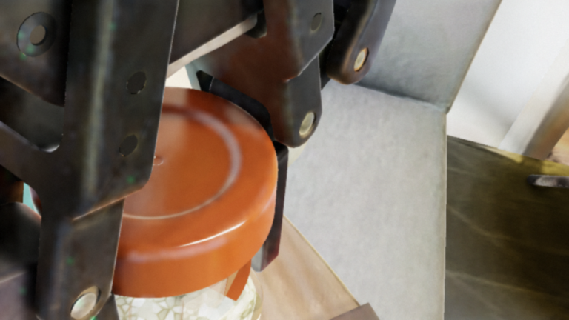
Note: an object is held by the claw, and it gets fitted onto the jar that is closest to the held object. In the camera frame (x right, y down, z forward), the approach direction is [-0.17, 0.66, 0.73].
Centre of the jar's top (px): [152, 222]
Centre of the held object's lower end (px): [159, 203]
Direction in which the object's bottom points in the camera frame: [-0.07, 0.73, 0.68]
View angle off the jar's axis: 36°
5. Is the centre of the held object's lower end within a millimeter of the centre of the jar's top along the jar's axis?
No
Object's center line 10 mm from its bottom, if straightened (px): [161, 169]
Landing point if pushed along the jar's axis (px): [158, 228]
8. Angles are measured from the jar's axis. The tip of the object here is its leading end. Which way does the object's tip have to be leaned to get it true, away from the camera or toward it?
Away
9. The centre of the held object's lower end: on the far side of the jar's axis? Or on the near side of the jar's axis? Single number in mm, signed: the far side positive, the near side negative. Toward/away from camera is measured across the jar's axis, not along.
-1.3
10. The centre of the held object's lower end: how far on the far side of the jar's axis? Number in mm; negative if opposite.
-1.3
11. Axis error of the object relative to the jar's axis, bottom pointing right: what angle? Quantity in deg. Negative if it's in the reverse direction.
6
